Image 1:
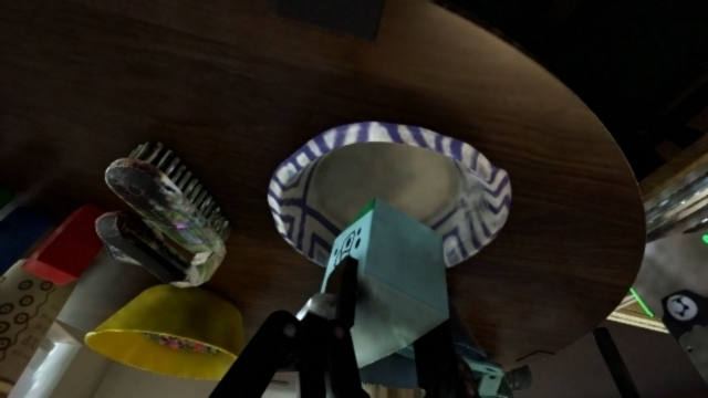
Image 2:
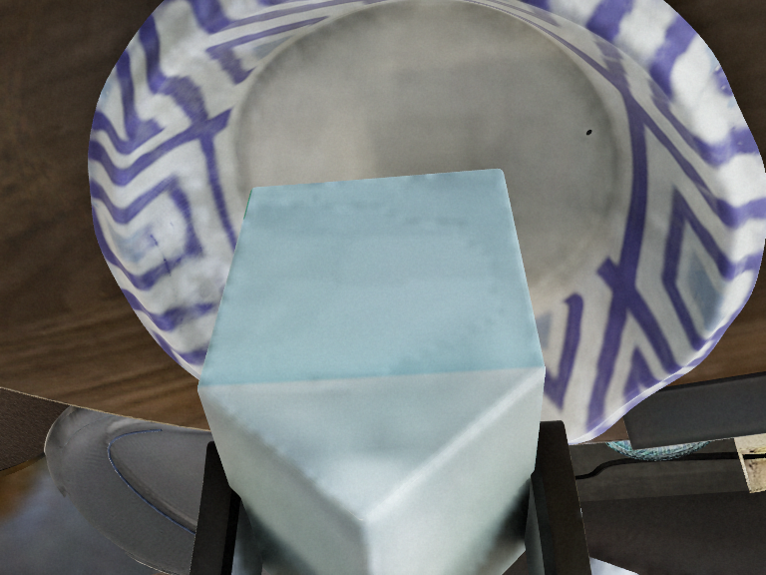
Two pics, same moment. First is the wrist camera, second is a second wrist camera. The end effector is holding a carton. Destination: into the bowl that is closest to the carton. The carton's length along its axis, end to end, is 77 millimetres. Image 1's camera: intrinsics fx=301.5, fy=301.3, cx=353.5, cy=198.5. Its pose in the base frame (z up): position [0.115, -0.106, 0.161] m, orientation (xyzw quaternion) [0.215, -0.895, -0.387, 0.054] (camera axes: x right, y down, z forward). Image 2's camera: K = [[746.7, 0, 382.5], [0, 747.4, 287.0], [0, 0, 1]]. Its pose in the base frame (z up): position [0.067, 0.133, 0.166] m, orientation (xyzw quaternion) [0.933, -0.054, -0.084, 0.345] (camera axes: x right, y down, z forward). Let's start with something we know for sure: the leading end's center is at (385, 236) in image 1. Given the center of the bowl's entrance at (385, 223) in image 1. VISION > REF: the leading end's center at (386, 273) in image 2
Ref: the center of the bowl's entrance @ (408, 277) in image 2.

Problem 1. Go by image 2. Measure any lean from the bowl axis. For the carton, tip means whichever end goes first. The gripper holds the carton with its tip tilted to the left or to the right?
The tip is tilted to the left.
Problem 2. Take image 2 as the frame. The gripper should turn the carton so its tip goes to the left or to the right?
So the tip goes to the right.
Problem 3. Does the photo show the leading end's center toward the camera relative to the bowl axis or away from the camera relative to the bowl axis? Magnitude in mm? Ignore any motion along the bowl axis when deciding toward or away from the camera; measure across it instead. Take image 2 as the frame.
Toward, 4.5 mm
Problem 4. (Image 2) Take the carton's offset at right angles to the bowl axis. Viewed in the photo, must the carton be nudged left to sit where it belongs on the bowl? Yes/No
No
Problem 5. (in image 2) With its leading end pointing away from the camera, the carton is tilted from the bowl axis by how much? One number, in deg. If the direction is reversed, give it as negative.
1
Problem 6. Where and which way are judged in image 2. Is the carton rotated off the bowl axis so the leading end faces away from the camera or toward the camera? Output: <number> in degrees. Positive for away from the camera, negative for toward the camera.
1
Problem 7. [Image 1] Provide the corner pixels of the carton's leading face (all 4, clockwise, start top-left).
(374, 195), (443, 233), (394, 269), (334, 239)
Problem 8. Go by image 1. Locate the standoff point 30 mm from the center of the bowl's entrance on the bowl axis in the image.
(385, 264)
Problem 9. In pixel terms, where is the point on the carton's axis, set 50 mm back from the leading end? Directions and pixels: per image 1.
(378, 308)
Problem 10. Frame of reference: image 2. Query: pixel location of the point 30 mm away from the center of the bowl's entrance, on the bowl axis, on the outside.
(394, 375)
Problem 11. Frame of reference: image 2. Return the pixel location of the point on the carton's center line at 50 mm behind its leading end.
(383, 462)
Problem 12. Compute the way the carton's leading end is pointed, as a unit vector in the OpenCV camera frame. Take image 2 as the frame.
[0.01, -0.65, 0.76]
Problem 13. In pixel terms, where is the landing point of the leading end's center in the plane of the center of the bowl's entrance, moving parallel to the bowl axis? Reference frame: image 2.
(389, 259)
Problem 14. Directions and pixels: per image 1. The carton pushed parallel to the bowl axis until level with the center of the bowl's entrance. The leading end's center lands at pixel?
(385, 230)
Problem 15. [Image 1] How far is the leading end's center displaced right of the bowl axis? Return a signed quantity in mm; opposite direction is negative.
0.2
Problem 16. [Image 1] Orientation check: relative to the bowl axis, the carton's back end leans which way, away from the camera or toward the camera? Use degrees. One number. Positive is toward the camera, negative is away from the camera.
4
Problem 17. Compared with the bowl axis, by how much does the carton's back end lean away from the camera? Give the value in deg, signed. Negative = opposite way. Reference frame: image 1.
-4
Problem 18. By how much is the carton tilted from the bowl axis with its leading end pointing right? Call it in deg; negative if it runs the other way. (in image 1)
5
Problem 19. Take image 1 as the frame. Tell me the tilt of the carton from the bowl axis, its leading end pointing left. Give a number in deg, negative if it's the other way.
-5
